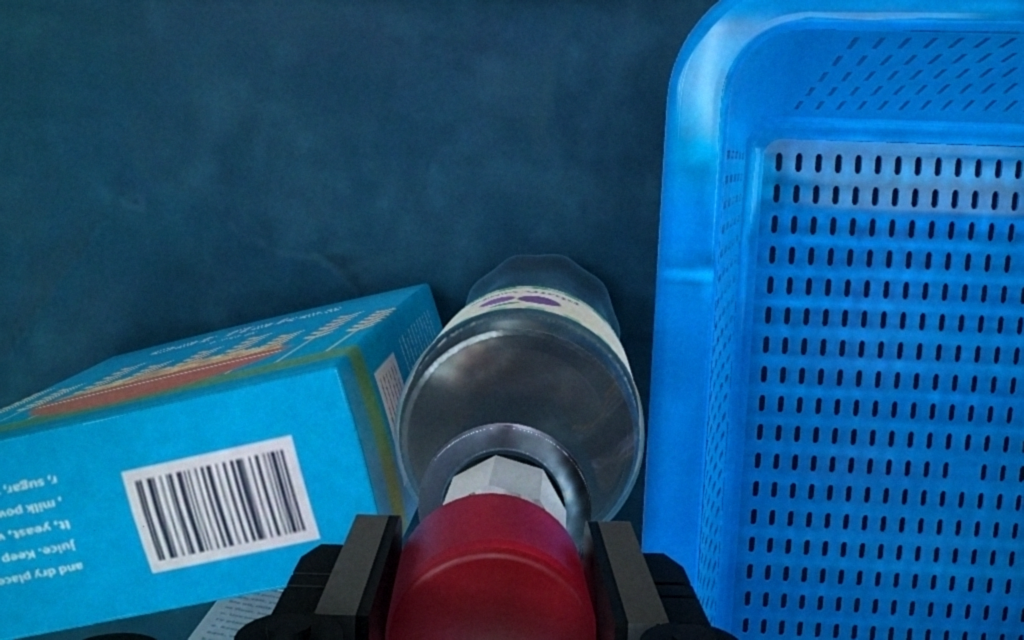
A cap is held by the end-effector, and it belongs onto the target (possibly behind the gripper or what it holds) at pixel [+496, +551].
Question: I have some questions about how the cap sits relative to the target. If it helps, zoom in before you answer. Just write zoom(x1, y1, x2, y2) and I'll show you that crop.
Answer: zoom(350, 380, 610, 640)
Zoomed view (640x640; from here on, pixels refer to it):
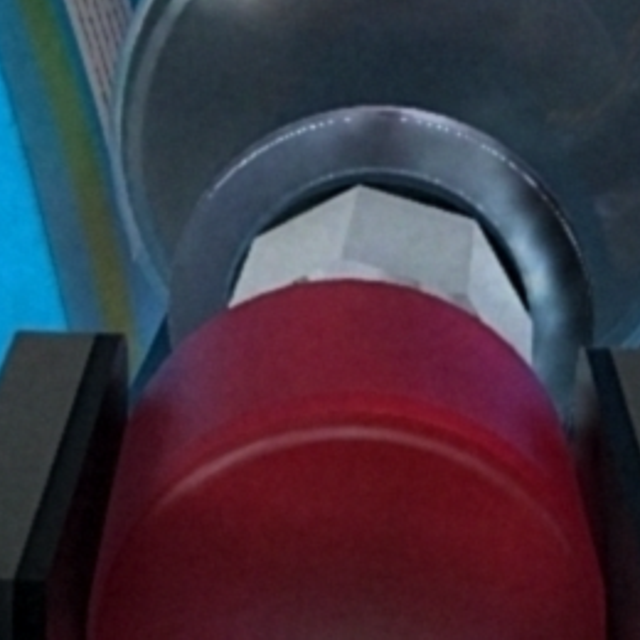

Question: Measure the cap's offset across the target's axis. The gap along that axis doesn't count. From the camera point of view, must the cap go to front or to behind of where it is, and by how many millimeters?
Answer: To behind, 2.0 mm

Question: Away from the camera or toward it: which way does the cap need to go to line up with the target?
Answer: away

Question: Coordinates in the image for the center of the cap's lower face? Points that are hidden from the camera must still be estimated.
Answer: x=344, y=498

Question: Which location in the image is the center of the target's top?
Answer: x=359, y=421

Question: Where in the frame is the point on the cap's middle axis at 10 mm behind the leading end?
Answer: x=346, y=569

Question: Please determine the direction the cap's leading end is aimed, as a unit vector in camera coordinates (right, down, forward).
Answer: [-0.03, -0.16, 0.99]

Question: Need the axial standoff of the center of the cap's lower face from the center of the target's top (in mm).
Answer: 17.5

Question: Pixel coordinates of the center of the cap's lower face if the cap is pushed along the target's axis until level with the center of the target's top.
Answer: x=364, y=395

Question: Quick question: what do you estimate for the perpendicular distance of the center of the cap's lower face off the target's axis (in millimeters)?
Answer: 2.0
